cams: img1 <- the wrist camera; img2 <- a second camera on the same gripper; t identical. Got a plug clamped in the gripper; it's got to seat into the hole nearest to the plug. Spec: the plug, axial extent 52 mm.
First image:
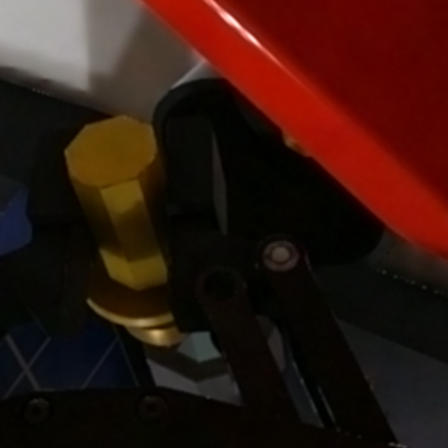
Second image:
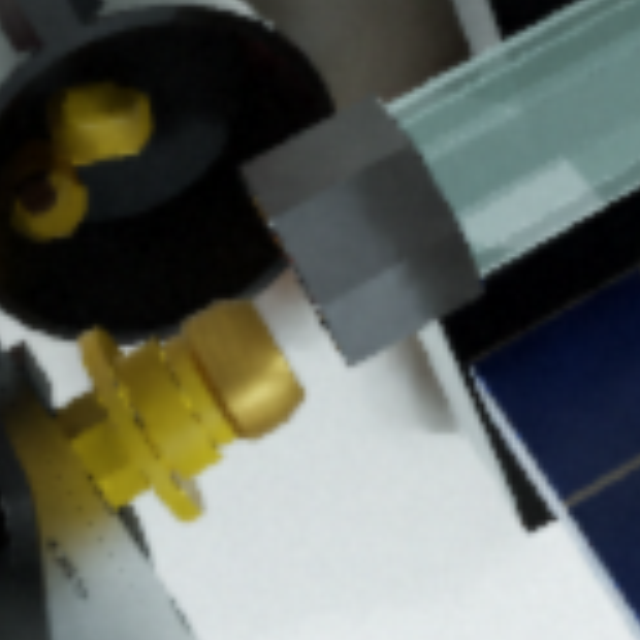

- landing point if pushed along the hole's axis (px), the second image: [322, 322]
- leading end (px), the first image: [166, 314]
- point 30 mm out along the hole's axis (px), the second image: [93, 381]
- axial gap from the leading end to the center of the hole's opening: 6.4 mm
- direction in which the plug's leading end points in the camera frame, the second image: [0.87, -0.50, -0.02]
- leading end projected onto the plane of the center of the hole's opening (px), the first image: [171, 330]
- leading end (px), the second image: [279, 346]
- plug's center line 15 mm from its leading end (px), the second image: [179, 404]
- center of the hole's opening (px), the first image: [205, 316]
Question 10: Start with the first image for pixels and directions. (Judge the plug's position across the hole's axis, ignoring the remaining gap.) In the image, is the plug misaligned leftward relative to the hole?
Yes
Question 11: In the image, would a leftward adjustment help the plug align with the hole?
No
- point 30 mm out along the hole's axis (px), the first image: [184, 231]
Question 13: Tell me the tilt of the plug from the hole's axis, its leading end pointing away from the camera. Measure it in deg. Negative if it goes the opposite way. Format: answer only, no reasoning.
1
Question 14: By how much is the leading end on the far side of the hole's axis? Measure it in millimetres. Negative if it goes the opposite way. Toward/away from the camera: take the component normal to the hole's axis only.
-1.3
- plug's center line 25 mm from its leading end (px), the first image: [143, 245]
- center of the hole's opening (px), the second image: [293, 270]
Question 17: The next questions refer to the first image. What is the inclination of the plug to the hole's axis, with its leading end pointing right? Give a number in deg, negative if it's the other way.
1
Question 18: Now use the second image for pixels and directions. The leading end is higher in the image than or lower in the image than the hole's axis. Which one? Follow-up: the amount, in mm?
7.7 mm lower
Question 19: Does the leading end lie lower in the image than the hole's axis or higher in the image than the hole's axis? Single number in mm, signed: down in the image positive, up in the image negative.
7.7
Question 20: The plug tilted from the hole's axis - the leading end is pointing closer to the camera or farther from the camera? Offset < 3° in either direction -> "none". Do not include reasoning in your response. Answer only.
none
